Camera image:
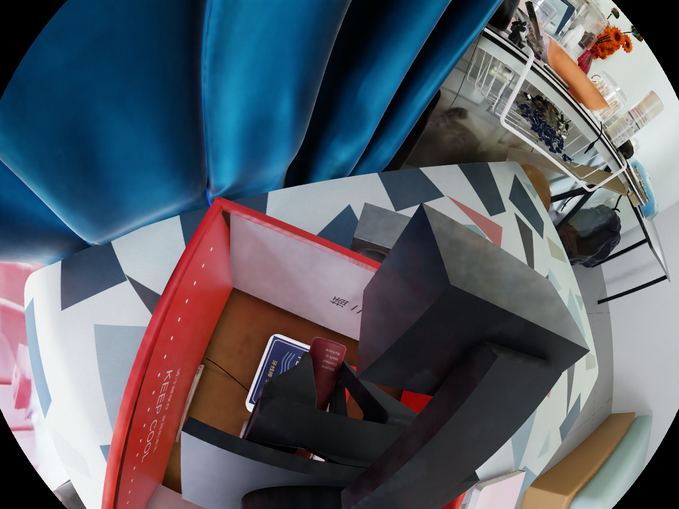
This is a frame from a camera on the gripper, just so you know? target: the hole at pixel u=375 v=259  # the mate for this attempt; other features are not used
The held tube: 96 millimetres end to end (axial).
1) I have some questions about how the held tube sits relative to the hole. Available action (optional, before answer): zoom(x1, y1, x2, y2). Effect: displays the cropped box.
zoom(220, 110, 510, 400)
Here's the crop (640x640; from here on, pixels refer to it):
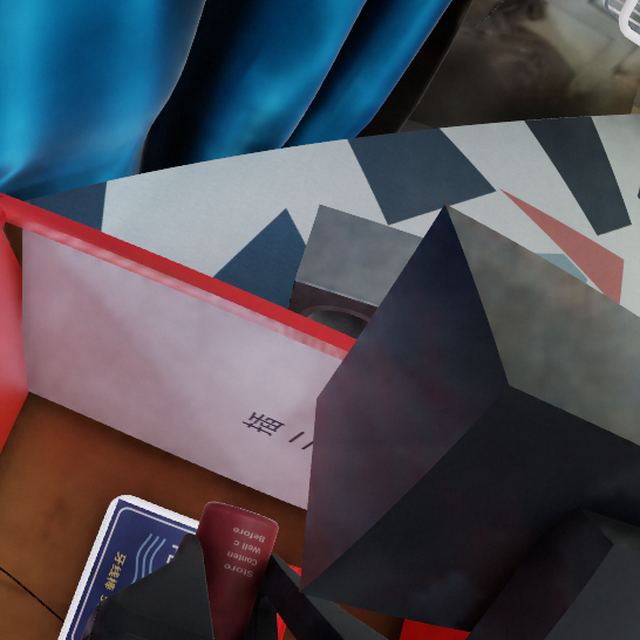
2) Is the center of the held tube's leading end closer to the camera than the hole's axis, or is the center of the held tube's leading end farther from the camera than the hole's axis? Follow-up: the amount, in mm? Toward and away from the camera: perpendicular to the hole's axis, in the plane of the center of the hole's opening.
19.6 mm closer
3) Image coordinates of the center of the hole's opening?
[343, 329]
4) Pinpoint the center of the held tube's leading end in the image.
[243, 511]
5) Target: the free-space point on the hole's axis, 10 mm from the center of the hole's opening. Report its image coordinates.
[336, 353]
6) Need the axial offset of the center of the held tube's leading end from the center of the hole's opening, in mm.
75.7
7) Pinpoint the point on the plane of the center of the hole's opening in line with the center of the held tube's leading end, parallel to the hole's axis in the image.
[313, 294]
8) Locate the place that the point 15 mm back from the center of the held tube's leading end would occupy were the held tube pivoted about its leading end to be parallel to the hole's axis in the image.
[227, 559]
